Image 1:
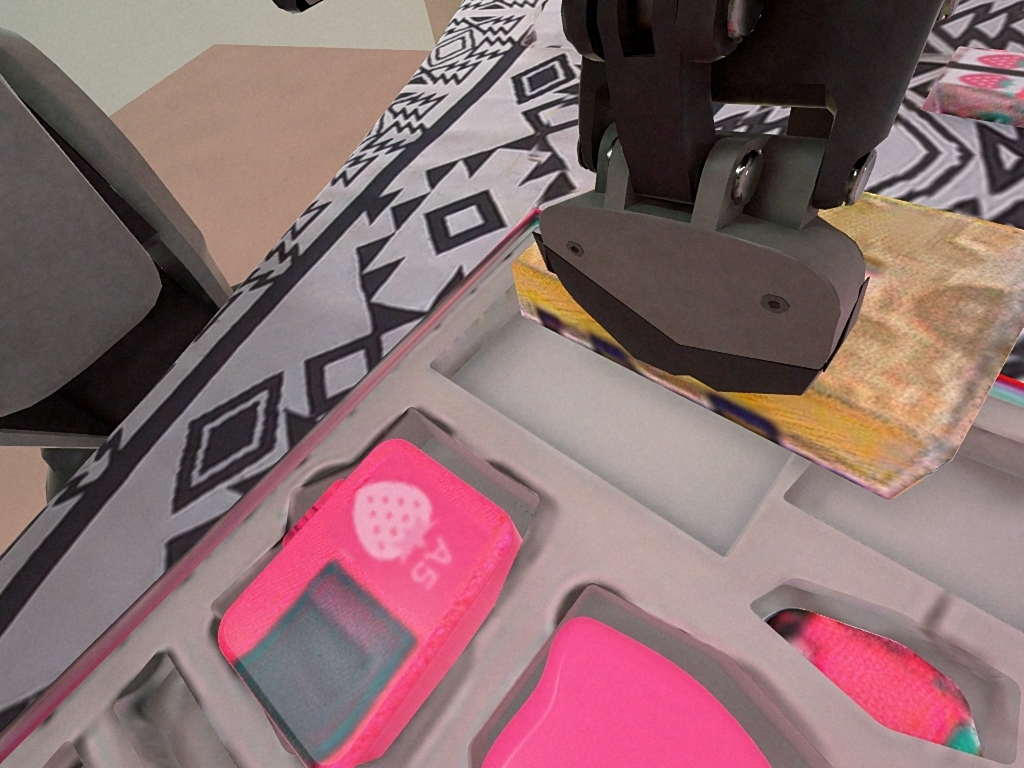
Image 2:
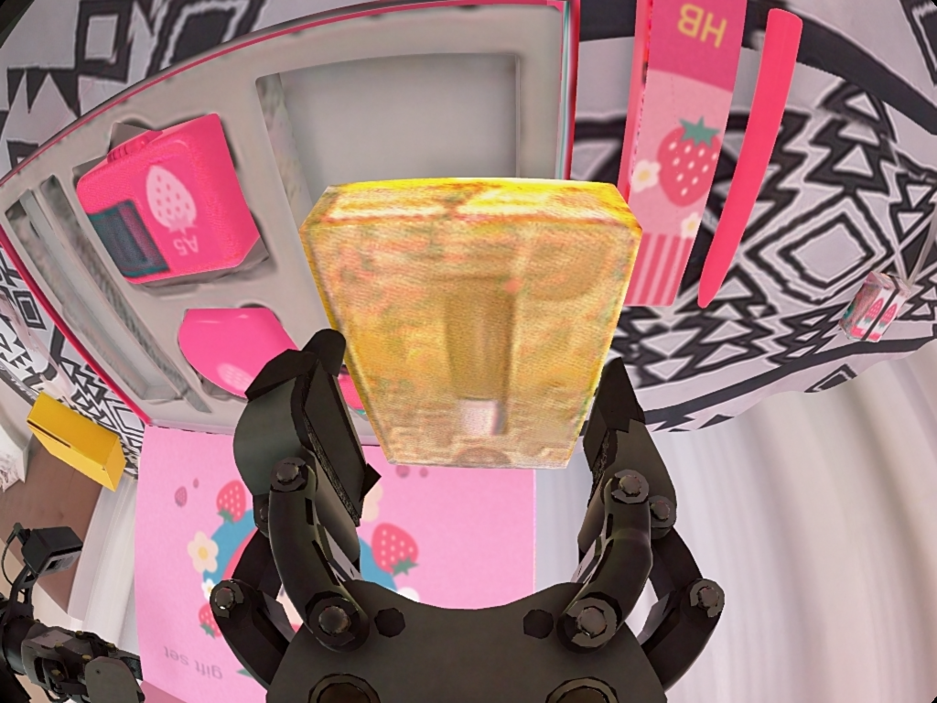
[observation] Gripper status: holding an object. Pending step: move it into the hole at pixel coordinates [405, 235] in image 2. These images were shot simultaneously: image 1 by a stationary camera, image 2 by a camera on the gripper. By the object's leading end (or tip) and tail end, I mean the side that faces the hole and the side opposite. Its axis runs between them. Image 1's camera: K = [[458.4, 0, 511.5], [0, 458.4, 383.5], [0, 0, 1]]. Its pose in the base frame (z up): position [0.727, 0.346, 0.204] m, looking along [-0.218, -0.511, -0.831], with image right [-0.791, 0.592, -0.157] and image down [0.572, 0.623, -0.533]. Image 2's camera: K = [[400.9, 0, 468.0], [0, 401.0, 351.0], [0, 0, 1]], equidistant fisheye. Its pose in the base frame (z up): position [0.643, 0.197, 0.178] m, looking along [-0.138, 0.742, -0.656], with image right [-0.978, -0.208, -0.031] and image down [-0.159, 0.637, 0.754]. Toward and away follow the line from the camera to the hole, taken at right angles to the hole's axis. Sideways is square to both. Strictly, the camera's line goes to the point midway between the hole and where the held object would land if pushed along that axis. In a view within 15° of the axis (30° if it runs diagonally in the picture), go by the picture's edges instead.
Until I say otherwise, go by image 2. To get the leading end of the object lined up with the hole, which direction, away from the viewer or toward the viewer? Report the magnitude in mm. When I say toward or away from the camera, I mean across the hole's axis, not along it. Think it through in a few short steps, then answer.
Image 2: leading end at [475, 338], hole at [405, 235]
Image 1: leading end at [739, 309], hole at [620, 367]
Let g be the gap along the axis, d the offset away from image 2's camera, and s the offset to the right in image 2
s ≈ 29.5 mm
In image 2 it looks 27.8 mm out along the axis: 0.56 g + 0.82 d - 0.15 s = 27.8
In image 1 it looks 21.0 mm out along the axis: 0.56 g - 0.52 d + 0.64 s = 21.0
Solving: g = 24.6 mm, d = 22.5 mm
=> 22.5 mm toward

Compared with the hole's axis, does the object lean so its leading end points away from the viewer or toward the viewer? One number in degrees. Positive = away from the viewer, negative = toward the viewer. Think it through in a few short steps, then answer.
If it were straight, the object would be seen about 47° from end-on
It's seen about 46° from end-on
Its tail end leans 47 - 46 = 1° toward the viewer, so its leading end points away from the viewer
=> 1

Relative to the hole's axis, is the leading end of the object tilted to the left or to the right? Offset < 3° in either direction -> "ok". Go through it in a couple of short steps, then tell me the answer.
Leading end at [475, 338]
20 mm back along its center line: [475, 383]
If it were straight, that would be at [474, 383]
The difference has a component of 0.9 px to the right
At about 3.09 px/mm, that's 0.9 / 3.09 = 0.3 mm
Its tail end leans asin(0.3 / 20) = 1° that way, so its leading end points to the left
=> ok

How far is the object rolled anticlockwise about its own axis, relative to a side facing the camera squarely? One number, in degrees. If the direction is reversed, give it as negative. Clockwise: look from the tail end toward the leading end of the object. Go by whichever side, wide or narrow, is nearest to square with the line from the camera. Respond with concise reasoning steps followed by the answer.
Across its leading end, its midline runs from [367, 339] to [584, 336]
Square to the camera, that would run from [367, 338] to [584, 338]
So it's rolled about 1° anticlockwise
=> 1
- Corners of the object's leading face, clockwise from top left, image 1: [637, 192], [1001, 302], [917, 515], [520, 314]
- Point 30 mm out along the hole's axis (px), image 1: [624, 315]
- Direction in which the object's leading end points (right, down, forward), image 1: [0.16, 0.55, 0.82]
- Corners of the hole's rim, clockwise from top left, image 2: [253, 78], [526, 44], [514, 354], [343, 354]
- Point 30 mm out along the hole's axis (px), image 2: [390, 289]
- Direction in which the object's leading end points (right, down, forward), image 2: [0.01, -0.74, 0.67]
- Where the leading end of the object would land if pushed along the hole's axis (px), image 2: [476, 292]
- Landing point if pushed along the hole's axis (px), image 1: [722, 354]

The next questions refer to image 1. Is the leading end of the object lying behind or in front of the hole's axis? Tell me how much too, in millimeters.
14.7 mm behind

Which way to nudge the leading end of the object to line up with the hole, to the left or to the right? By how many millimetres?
34.2 mm left

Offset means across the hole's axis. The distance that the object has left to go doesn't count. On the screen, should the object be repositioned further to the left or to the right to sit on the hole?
It should be repositioned further to the left.

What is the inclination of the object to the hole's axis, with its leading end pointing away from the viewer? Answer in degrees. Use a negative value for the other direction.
-1

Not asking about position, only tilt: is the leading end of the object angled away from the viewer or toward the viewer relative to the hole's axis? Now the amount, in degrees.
1° toward
